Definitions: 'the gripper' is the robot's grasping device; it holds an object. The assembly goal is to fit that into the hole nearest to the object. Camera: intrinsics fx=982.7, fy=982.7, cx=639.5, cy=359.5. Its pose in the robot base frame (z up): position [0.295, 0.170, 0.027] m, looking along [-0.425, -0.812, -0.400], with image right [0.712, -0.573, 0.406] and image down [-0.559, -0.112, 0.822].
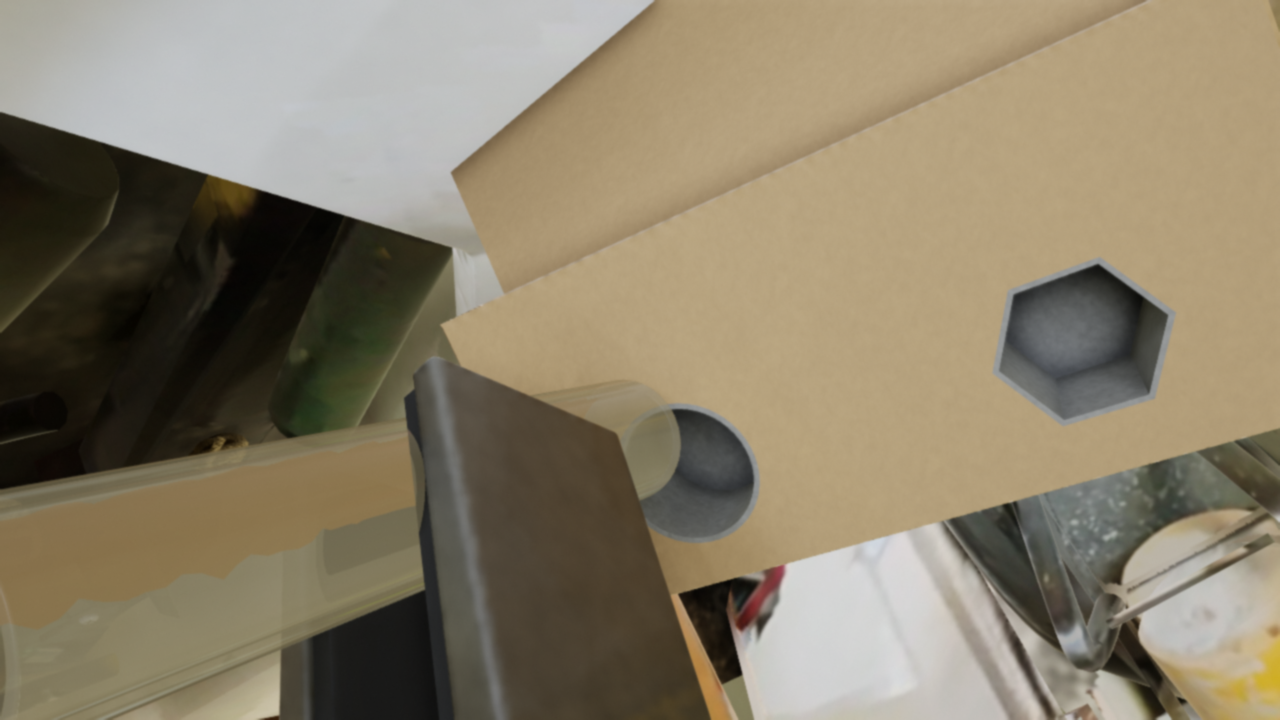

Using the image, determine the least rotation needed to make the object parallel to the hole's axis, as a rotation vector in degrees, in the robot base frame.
[15, 0, 0]
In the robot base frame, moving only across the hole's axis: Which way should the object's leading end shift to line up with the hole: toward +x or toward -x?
+x
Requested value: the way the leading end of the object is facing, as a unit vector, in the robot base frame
[0.00, -0.98, -0.22]
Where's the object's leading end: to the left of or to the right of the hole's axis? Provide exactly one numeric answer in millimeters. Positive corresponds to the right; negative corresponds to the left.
-8.8
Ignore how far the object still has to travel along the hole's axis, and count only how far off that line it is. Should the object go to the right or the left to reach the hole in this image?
The right
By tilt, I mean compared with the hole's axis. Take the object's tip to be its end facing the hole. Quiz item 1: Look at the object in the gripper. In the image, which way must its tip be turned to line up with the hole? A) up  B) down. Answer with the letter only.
A
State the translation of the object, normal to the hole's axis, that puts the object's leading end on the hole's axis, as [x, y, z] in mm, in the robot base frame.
[2.5, -4.8, 9.3]
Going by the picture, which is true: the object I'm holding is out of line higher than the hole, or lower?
higher
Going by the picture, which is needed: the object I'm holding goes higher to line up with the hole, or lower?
lower
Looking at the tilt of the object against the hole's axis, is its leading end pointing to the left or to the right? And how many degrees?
9° right
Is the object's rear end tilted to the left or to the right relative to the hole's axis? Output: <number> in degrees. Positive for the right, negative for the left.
-9
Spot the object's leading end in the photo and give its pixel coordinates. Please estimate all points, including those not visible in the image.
[626, 439]
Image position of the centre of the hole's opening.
[685, 474]
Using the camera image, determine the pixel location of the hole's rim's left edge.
[620, 465]
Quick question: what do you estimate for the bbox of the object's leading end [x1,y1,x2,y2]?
[575, 380, 681, 499]
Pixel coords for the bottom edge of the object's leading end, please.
[621, 498]
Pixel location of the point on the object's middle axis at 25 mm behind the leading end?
[539, 465]
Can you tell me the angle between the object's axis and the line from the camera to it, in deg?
30
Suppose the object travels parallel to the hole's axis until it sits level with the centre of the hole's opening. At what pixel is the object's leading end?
[634, 431]
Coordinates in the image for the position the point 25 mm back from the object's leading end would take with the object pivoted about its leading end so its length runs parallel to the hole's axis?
[565, 504]
